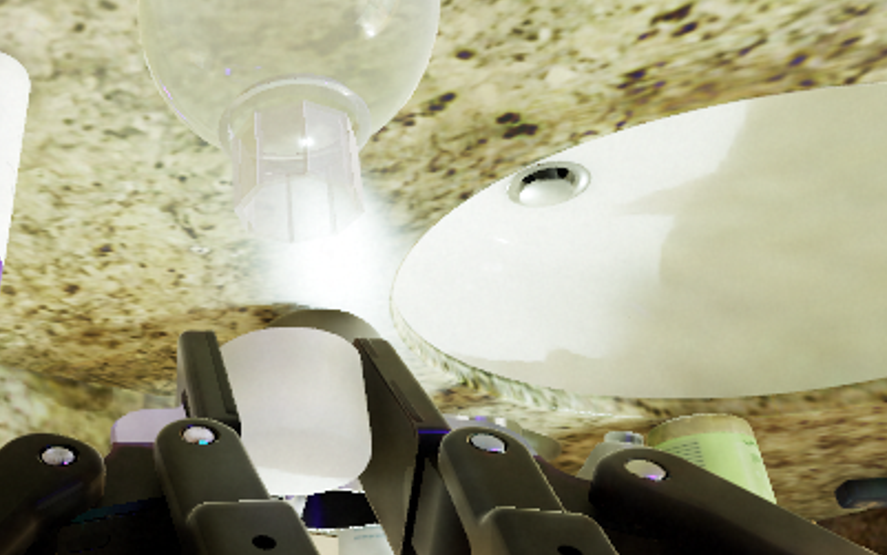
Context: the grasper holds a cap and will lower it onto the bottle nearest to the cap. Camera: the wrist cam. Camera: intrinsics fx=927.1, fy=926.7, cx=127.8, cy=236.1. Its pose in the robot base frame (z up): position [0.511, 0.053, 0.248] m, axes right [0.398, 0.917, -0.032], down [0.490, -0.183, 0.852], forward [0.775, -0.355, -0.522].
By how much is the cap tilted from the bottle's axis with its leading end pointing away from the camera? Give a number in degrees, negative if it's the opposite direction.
7
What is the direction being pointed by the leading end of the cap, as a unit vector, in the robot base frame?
[0.11, -0.05, -0.99]
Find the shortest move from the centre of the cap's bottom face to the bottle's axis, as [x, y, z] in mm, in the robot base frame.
[-17.8, 9.0, 0.0]
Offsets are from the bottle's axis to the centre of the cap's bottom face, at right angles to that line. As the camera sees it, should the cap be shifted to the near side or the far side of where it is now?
the near side
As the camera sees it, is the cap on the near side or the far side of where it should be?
the far side
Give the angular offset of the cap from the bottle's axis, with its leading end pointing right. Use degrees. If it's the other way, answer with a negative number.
-1
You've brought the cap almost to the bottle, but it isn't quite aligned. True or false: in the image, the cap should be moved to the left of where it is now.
False
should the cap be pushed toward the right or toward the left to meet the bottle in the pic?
toward the right
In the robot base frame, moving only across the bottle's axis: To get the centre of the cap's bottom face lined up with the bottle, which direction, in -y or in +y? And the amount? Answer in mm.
+y, 9.0 mm
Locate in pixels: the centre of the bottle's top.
[299, 211]
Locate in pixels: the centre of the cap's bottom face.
[283, 368]
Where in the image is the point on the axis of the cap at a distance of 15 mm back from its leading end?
[289, 444]
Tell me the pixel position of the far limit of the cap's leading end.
[286, 404]
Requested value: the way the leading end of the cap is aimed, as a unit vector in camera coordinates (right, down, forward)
[0.03, -0.78, 0.62]
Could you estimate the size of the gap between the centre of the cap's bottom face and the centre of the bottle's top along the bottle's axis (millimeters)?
21.2 mm
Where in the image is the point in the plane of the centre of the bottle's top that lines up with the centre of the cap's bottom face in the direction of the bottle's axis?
[277, 266]
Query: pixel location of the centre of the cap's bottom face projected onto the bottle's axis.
[307, 319]
